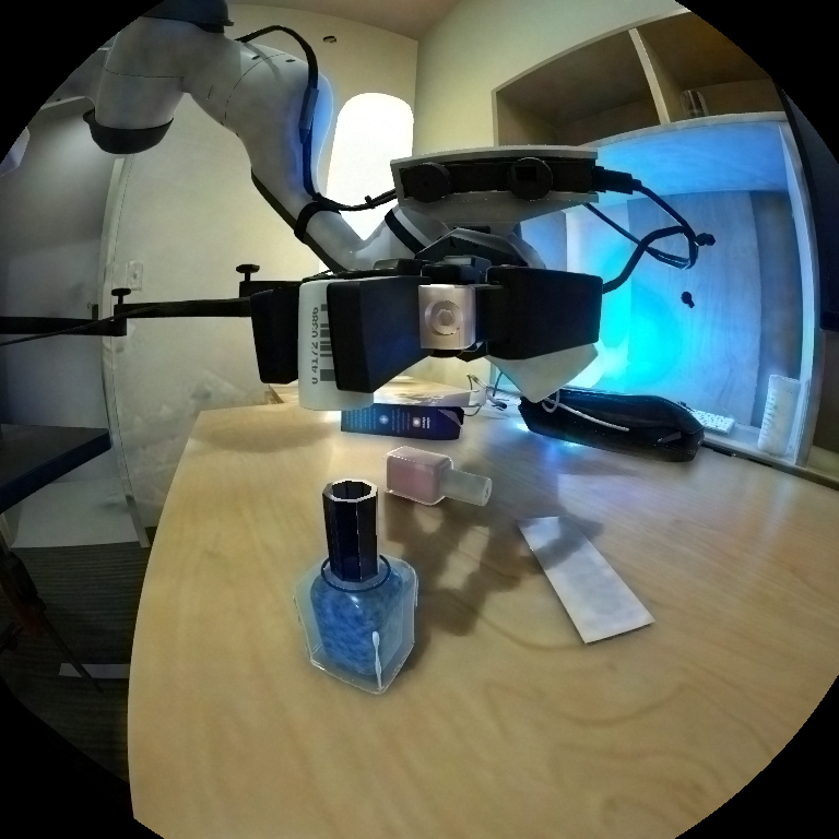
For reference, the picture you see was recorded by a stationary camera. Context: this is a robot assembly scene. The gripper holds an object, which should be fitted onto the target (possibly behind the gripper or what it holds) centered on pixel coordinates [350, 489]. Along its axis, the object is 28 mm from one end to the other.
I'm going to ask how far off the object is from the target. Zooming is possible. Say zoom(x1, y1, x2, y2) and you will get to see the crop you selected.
zoom(250, 340, 450, 540)
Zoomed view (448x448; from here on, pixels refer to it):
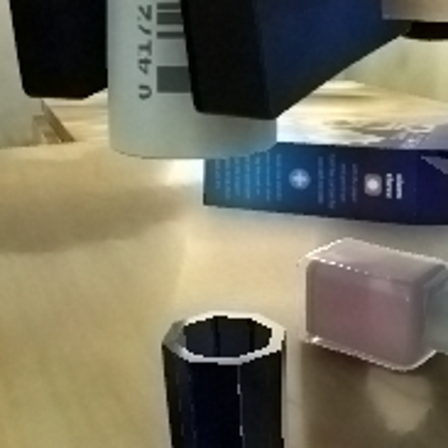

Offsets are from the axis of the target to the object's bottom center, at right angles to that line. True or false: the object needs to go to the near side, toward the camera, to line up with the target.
True

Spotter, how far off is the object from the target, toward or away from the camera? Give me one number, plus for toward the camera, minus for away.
-5 mm
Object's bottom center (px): (193, 142)
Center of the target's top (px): (224, 336)
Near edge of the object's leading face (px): (192, 161)
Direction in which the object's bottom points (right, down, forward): [-0.03, 0.97, 0.24]
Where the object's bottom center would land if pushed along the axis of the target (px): (200, 319)
